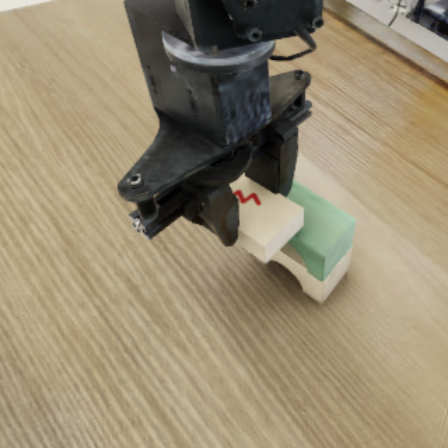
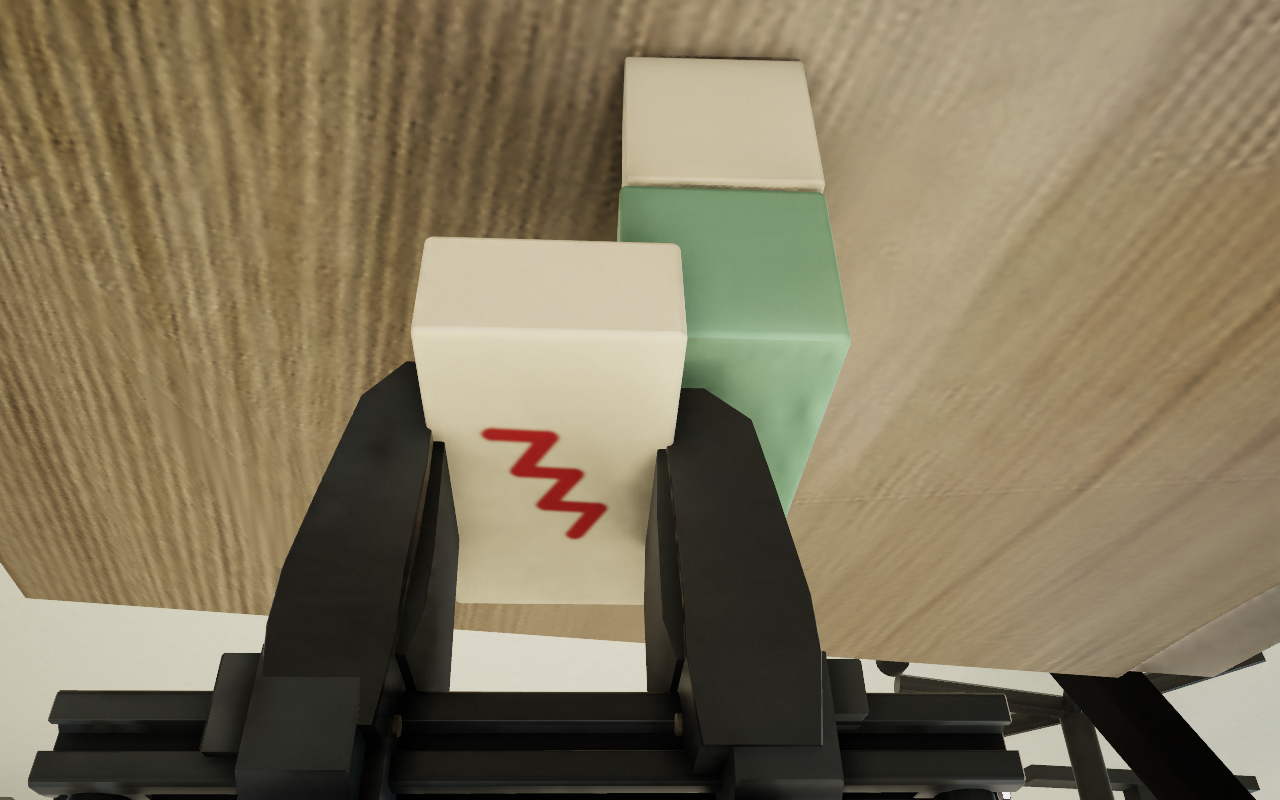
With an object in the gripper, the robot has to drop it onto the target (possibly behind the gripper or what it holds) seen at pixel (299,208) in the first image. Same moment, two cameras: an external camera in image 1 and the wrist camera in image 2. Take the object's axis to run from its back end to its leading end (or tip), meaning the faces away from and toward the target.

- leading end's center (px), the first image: x=244, y=216
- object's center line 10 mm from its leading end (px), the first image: x=242, y=204
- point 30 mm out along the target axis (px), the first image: x=300, y=174
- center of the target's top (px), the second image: x=710, y=462
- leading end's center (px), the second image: x=556, y=403
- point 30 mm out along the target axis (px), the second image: x=723, y=649
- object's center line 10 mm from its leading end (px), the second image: x=554, y=463
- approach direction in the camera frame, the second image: [-0.02, -0.82, 0.58]
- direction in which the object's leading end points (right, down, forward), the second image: [-0.03, -0.78, 0.63]
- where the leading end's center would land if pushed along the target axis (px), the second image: x=556, y=388
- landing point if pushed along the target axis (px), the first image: x=244, y=218
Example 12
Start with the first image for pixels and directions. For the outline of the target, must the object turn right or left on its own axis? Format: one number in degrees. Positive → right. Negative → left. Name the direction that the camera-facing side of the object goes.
0
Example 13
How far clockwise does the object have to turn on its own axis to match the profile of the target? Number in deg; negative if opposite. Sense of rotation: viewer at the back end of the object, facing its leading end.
0
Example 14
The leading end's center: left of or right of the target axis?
left
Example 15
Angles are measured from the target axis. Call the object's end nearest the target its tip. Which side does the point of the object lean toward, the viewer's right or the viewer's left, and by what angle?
The viewer's right, 3°
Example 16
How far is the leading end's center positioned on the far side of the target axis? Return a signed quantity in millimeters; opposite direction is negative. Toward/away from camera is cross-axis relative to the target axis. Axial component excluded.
-4.0
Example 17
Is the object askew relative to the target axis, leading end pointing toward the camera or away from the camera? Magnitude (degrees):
toward, 3°
